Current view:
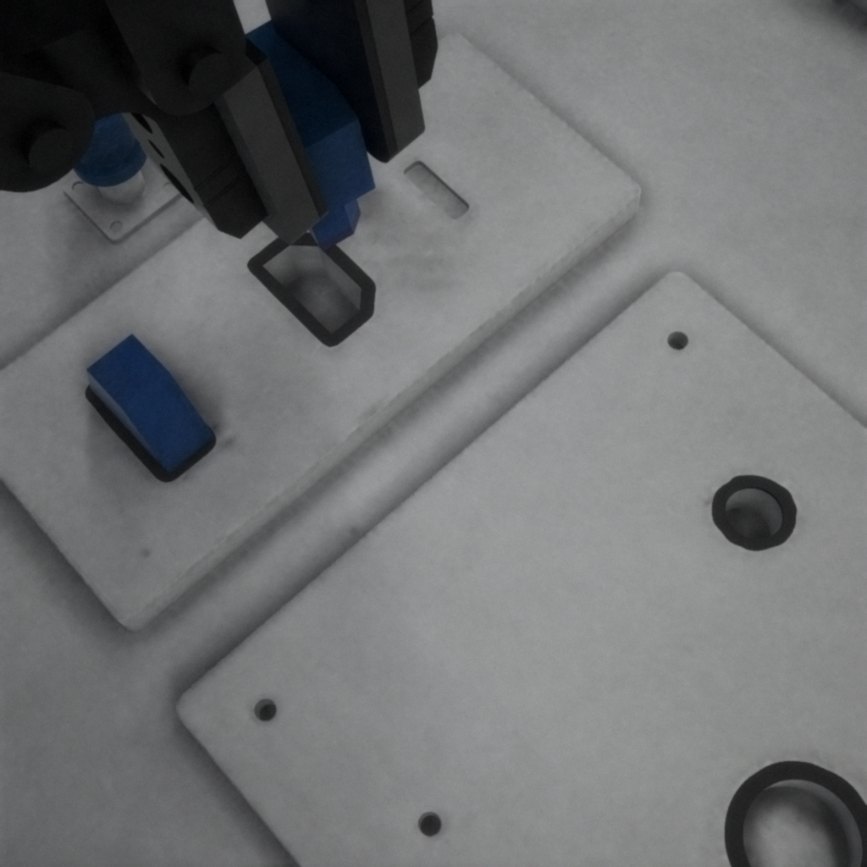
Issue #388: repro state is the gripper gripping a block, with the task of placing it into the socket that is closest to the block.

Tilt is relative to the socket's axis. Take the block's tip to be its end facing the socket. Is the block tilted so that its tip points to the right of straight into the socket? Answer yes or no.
yes

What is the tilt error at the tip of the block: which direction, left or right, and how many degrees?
Right, 4°

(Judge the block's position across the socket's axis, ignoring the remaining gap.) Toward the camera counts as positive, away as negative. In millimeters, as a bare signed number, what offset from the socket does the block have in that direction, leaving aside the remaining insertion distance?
2.1

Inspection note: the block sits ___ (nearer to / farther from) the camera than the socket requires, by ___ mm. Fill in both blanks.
Nearer to, 2.1 mm

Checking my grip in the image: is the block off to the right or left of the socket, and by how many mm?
Right, 3.6 mm
